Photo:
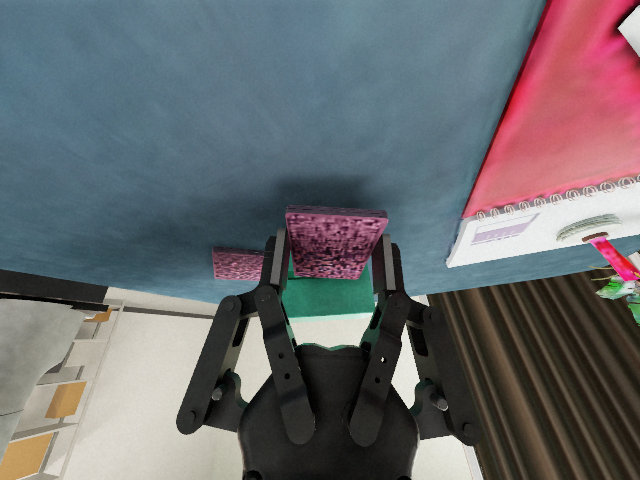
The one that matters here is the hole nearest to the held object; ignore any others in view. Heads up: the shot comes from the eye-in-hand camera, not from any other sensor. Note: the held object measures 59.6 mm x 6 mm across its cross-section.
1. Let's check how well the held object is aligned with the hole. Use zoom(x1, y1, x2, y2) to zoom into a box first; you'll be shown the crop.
zoom(250, 170, 410, 330)
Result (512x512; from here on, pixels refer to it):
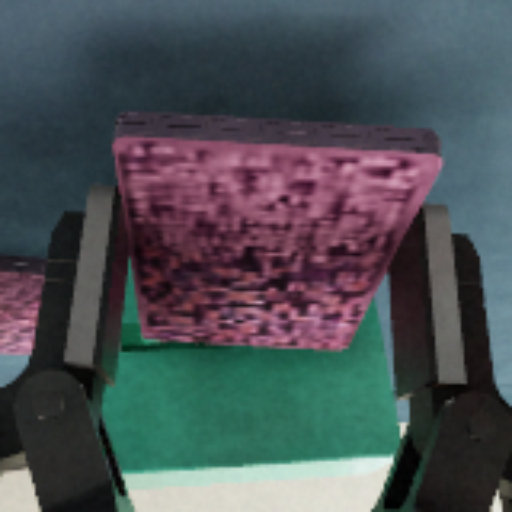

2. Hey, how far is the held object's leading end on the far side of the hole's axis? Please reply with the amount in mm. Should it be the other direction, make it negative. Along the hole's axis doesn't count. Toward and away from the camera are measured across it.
-2.8

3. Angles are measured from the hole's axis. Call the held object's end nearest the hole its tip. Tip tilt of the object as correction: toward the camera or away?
As correction, the tip should be tilted 4° away from the camera.

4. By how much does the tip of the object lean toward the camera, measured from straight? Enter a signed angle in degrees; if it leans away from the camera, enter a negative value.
4°

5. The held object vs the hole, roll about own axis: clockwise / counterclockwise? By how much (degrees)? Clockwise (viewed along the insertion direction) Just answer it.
clockwise, 7°

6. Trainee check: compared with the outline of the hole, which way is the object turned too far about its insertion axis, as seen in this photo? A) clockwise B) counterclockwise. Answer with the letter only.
A

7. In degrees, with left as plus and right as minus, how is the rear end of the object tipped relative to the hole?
+4°

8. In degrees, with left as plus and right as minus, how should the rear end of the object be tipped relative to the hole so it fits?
-4°

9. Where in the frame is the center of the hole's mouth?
x=219, y=333

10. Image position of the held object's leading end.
x=244, y=336

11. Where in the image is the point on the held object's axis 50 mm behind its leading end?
x=259, y=248

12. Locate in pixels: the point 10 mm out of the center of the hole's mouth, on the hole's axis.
x=221, y=322

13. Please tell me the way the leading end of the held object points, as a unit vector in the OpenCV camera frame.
[-0.04, 0.55, 0.84]

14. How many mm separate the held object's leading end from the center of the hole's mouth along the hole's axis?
Unclear from this far: probably 8 to 30 mm. A closer look would settle it.

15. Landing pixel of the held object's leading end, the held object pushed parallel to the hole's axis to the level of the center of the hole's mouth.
x=239, y=348

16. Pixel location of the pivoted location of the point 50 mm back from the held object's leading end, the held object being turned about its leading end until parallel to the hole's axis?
x=269, y=266

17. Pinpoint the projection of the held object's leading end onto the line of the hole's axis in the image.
x=222, y=319
